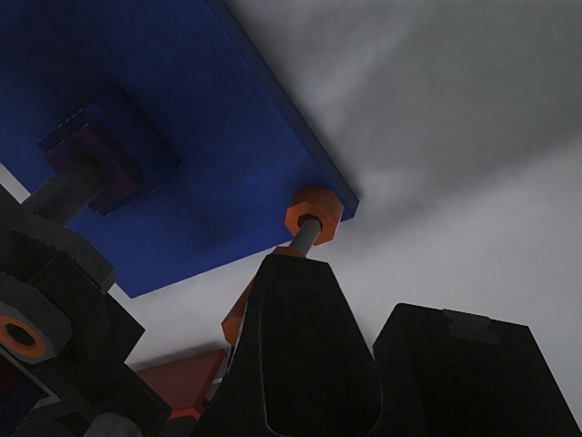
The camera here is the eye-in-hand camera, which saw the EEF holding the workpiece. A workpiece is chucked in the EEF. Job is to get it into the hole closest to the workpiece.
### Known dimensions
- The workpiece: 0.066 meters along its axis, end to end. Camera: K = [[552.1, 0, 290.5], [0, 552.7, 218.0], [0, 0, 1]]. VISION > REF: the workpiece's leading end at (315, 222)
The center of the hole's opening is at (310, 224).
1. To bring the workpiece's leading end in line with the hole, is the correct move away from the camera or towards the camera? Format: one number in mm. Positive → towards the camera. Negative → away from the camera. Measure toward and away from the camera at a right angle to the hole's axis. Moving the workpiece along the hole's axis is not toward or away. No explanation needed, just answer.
-4

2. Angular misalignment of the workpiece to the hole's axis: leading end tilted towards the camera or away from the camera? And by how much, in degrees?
6 degrees away

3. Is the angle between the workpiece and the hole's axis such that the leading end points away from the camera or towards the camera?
Away

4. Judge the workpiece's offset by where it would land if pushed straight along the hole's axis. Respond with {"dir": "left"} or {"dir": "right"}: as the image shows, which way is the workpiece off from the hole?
{"dir": "right"}

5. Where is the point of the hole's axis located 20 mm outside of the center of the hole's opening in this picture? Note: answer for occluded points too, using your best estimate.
(294, 258)

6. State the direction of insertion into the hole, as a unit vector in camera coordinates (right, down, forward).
[0.30, -0.59, 0.75]

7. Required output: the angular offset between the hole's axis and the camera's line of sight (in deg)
41

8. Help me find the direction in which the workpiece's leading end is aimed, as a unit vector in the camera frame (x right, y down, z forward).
[0.34, -0.48, 0.81]

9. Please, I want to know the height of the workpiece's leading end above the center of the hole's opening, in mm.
3

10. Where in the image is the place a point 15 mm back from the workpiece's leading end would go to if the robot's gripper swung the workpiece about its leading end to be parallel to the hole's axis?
(303, 247)

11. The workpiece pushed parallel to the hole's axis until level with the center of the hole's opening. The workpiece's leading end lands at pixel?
(317, 218)
